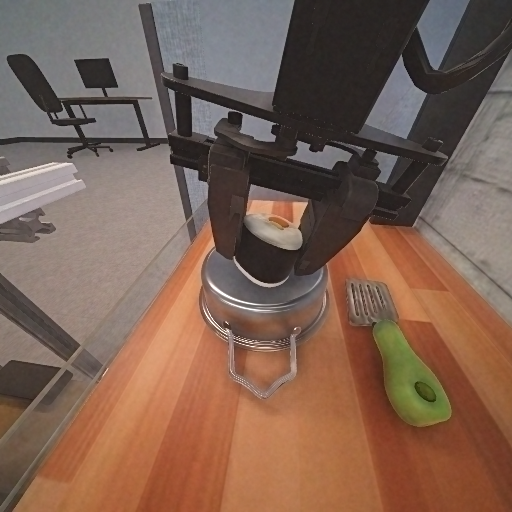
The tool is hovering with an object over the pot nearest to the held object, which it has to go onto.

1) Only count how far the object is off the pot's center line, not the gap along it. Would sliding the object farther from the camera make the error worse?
No

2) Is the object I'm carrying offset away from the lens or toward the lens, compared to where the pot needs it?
It's offset toward the lens.

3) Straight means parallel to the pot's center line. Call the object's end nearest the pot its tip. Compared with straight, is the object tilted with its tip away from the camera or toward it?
It's tilted with its tip toward the camera.

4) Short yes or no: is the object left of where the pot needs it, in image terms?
Yes

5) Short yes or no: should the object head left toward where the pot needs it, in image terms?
No

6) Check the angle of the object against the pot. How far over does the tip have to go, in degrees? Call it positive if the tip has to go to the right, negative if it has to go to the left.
+14°

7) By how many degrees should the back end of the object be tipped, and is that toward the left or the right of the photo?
14°, toward the left.

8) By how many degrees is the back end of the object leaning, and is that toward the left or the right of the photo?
14°, toward the right.
